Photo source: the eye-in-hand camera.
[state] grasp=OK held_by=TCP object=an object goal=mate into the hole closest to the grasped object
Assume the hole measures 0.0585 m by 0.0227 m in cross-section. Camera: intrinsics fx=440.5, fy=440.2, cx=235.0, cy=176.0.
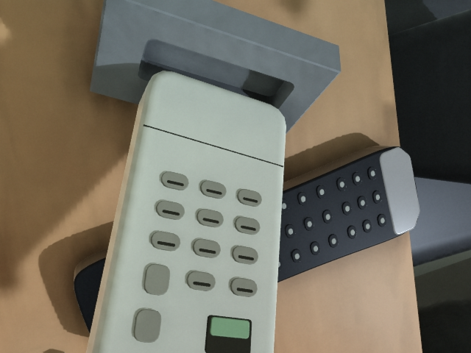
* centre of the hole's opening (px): (216, 81)
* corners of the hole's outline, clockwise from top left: (147, 36), (297, 84), (272, 117), (135, 77)
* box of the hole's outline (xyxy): [135, 36, 297, 117]
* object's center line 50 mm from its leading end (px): (200, 216)
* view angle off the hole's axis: 48.4°
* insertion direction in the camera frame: [0.05, -0.87, 0.49]
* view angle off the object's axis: 56.2°
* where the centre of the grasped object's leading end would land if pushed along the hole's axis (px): (215, 95)

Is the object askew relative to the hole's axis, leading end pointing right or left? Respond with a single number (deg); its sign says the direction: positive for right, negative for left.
1.4

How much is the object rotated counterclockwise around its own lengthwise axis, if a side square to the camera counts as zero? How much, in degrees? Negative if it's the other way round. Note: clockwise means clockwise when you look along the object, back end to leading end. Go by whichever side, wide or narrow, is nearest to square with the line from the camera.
-17.3

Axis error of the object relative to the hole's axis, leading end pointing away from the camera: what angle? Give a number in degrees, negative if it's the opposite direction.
-5.6

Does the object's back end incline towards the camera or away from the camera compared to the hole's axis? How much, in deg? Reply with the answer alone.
away, 5.6°

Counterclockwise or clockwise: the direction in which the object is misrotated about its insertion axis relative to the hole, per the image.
clockwise

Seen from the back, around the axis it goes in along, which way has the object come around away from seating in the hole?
Clockwise

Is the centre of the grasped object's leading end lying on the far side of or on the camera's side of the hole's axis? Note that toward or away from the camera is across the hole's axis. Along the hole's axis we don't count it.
far side
